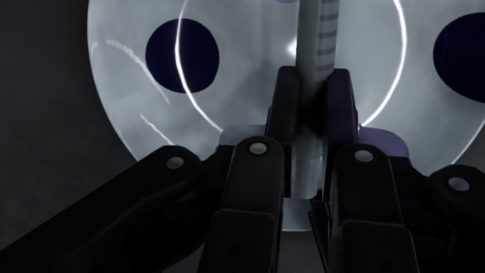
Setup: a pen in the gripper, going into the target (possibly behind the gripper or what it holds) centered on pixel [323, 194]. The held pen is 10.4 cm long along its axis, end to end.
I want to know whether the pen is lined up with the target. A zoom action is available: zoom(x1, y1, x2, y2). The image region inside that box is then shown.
zoom(220, 120, 370, 270)
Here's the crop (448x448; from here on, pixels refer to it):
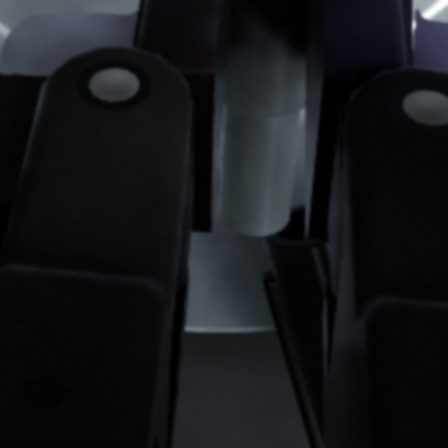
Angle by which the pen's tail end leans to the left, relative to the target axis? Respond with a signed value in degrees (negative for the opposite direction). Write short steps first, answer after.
Leading end at (254, 213)
20 mm back along its center line: (264, 74)
If it were straight, that would be at (212, 61)
The difference has a component of 47.0 px to the right
At about 8.71 px/mm, that's 47.0 / 8.71 = 5.4 mm
Its tail end leans asin(5.4 / 20) = 16° that way, so its leading end points to the left
Final answer: -16
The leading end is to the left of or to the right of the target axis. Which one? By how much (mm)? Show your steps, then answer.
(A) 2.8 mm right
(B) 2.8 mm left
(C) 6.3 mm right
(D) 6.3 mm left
Leading end at (254, 213), target at (309, 223)
Gap along the axis ≈ 5.5 mm
Pushed straight in, it lands at (265, 253)
Its miss has a component of 50.9 px to the left
Scale that way ≈ 8.08 px/mm
Offset = 50.9 / 8.08 = 6.3 mm
Final answer: D
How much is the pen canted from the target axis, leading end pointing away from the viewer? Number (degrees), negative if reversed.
15
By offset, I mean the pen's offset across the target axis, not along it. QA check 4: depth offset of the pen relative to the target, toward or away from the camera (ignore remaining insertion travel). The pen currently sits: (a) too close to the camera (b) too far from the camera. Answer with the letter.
a
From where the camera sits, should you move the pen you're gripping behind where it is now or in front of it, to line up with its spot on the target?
Behind
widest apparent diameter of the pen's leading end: 71 px
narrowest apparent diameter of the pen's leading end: 44 px
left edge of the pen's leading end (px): (218, 214)
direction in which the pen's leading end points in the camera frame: [0.02, 0.85, 0.52]
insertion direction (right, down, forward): [0.28, 0.92, 0.26]
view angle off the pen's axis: 51 degrees
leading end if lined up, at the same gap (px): (299, 183)
